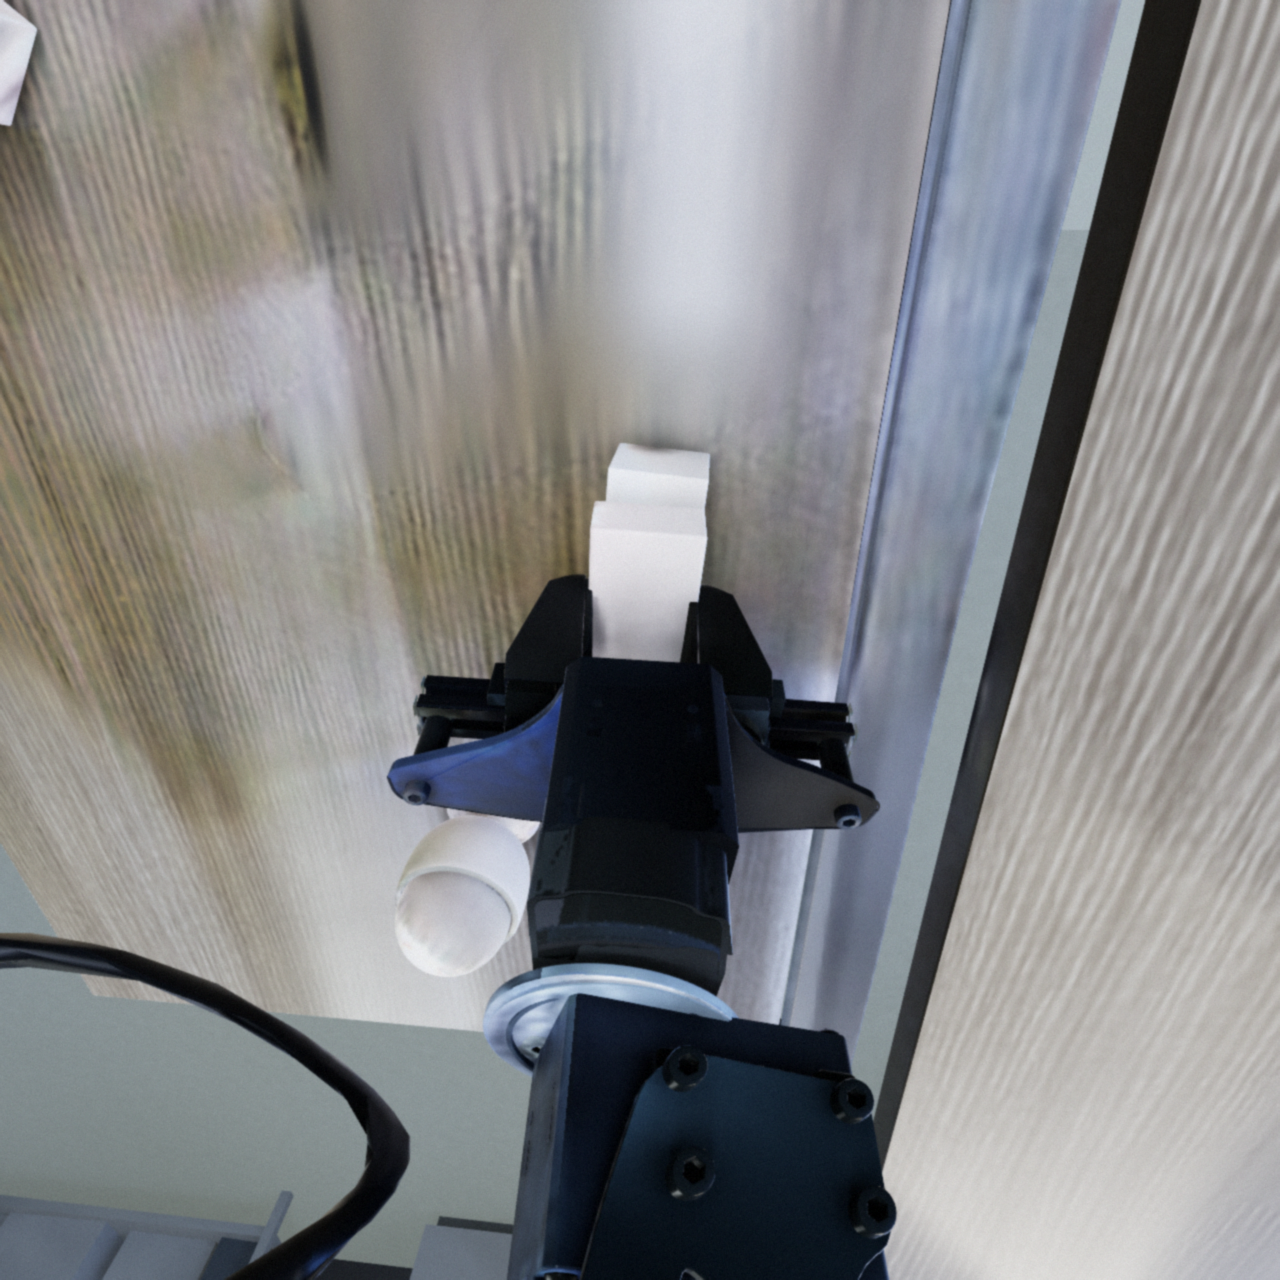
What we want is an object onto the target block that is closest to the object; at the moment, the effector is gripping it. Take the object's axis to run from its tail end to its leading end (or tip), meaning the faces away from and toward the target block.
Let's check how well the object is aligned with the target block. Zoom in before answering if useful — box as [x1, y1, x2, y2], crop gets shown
[430, 350, 860, 780]
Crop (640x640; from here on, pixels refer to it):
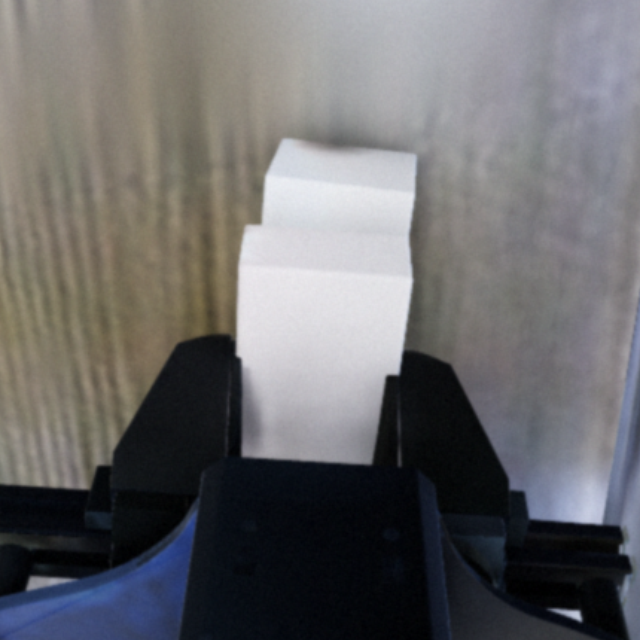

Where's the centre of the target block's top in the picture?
(324, 323)

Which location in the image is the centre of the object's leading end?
(315, 365)

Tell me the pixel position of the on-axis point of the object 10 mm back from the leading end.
(314, 396)

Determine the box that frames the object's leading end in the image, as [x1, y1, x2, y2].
[237, 222, 409, 485]

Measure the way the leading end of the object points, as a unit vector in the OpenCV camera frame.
[0.02, -0.62, 0.78]

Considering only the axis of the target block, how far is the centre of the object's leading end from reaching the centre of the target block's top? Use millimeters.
19.8 mm

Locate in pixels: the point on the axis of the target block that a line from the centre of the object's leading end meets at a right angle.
(316, 365)

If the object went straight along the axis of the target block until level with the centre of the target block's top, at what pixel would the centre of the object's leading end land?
(324, 324)

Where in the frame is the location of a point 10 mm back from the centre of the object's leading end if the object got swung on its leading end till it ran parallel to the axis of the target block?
(310, 389)

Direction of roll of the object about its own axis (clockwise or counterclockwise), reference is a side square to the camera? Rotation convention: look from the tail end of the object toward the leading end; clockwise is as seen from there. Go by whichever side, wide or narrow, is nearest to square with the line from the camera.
clockwise

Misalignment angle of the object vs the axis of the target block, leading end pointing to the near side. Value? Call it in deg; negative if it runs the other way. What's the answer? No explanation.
8

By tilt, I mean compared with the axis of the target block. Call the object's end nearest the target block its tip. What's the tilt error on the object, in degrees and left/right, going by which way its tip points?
5° left

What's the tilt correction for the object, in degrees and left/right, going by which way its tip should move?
5° right

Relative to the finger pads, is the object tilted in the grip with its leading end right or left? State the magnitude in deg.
0°

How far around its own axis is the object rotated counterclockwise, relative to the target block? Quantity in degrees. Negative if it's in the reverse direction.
2

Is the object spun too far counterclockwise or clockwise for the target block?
Counterclockwise
